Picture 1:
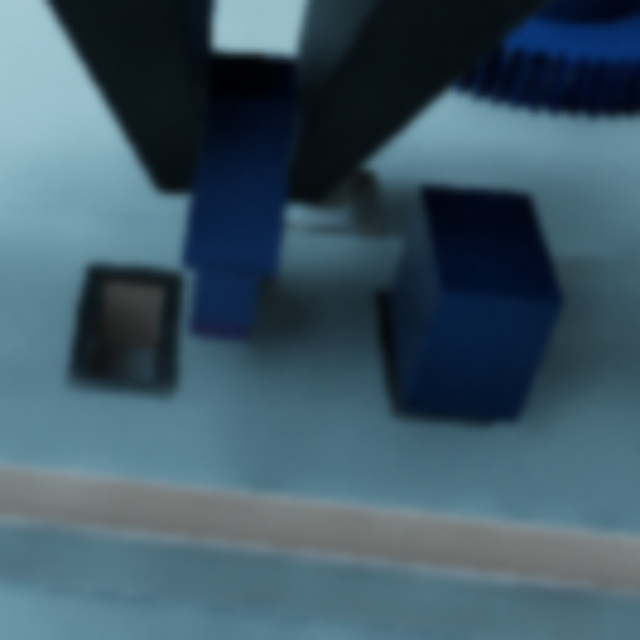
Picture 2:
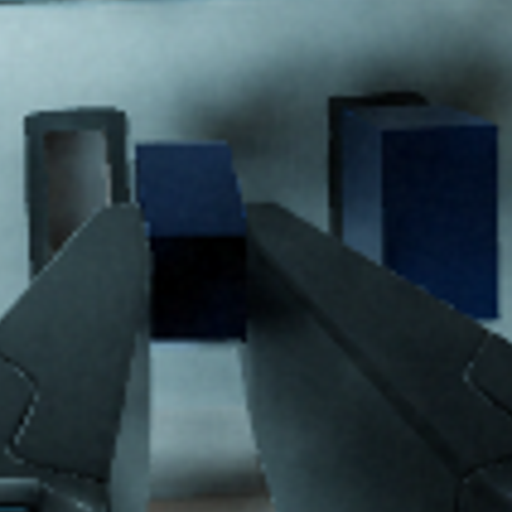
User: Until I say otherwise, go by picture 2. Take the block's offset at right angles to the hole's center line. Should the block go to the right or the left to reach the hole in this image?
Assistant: The left
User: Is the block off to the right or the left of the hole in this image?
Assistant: The right
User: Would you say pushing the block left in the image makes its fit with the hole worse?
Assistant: No
